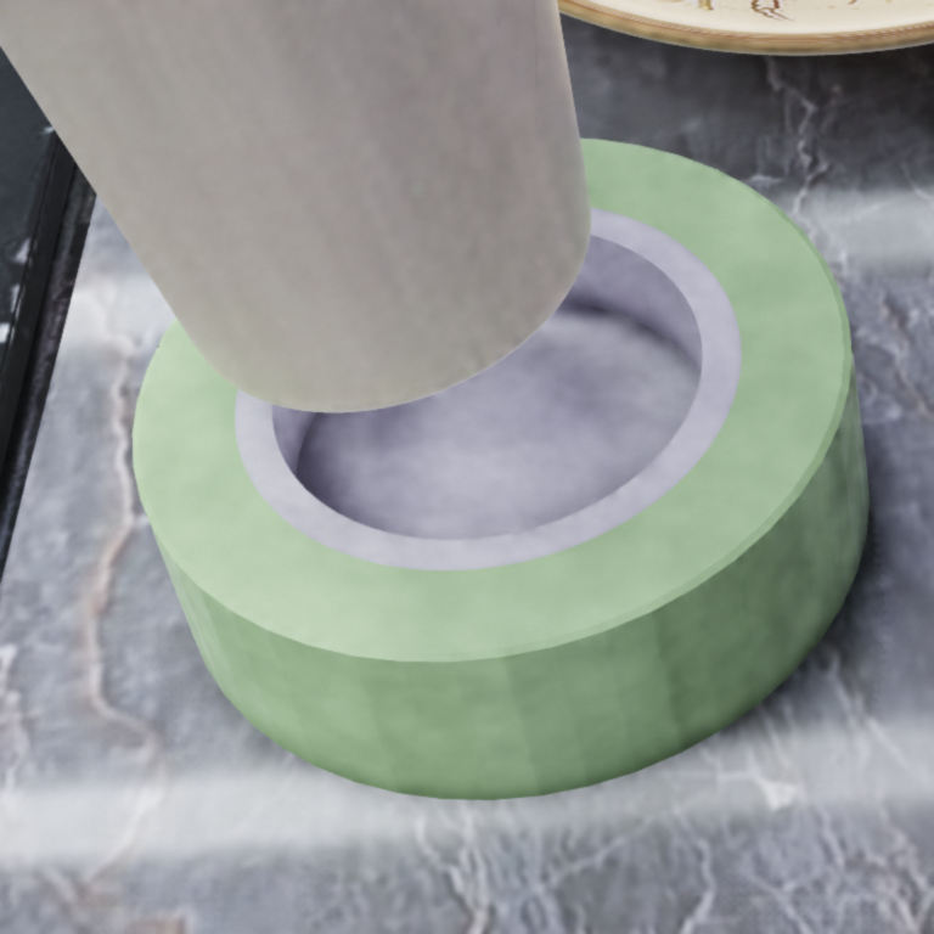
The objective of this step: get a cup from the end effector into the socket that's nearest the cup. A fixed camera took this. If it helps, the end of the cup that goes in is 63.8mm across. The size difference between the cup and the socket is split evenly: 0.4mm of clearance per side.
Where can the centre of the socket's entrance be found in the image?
(485, 375)

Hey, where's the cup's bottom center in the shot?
(392, 270)

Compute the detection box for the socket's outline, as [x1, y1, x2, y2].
[273, 227, 702, 538]

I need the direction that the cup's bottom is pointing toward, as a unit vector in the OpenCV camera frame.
[0.26, 0.67, 0.69]

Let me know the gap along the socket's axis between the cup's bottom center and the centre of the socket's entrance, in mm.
18.0

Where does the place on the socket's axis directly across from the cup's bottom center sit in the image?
(463, 287)

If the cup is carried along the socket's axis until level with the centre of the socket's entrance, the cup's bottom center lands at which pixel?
(415, 357)

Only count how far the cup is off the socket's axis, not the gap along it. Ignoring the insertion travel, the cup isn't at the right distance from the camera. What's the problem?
It's too far from the camera.

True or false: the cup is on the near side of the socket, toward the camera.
False

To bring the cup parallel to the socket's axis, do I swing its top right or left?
right

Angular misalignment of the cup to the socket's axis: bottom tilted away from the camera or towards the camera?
towards

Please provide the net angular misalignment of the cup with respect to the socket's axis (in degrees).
5
